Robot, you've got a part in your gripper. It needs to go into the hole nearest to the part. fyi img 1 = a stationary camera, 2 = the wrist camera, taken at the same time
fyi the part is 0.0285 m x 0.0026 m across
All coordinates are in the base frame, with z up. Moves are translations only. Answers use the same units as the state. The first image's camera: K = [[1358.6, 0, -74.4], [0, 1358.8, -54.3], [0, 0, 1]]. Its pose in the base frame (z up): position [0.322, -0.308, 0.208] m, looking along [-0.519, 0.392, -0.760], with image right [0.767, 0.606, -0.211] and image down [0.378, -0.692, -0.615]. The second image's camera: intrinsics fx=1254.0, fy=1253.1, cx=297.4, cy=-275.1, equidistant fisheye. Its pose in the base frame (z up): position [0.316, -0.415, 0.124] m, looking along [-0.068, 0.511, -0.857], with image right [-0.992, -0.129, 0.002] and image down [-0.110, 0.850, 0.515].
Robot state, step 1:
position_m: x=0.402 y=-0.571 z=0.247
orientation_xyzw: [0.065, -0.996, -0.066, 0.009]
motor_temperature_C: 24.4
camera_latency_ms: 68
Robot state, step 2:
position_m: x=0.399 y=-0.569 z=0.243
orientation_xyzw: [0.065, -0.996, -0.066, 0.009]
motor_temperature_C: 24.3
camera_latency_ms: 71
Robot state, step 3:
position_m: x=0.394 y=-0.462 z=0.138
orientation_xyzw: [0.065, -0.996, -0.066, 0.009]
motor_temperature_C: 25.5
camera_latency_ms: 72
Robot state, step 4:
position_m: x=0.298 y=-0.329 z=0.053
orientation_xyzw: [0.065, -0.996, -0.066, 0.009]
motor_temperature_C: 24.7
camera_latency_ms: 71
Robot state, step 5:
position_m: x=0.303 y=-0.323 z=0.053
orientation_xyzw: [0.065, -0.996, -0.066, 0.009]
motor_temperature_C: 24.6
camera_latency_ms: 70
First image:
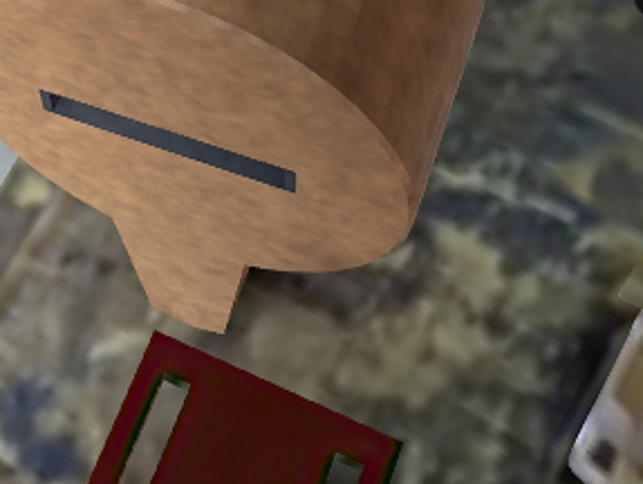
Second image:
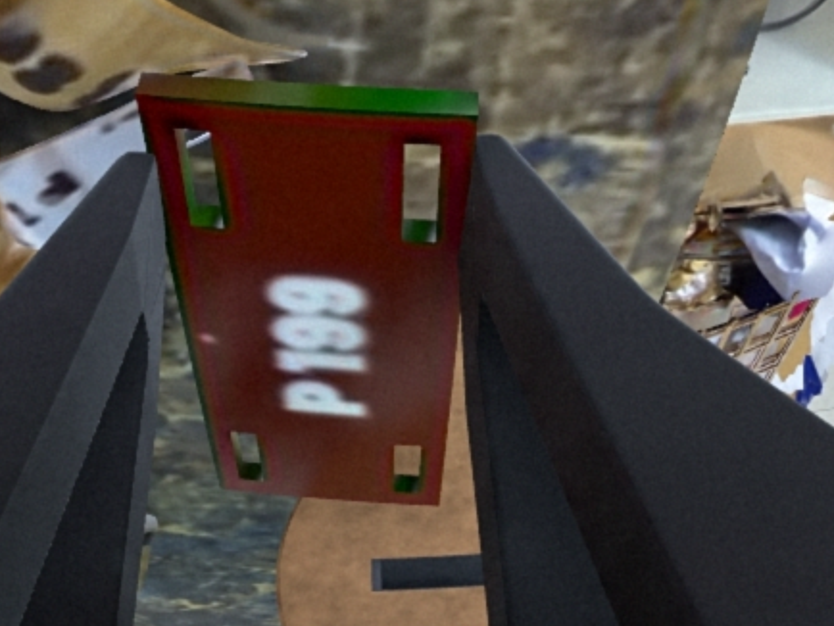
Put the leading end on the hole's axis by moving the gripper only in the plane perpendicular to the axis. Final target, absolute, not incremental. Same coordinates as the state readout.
x=0.282 y=-0.327 z=0.057
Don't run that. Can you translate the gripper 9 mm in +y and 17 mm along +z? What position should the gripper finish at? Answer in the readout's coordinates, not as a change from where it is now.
x=0.303 y=-0.314 z=0.070
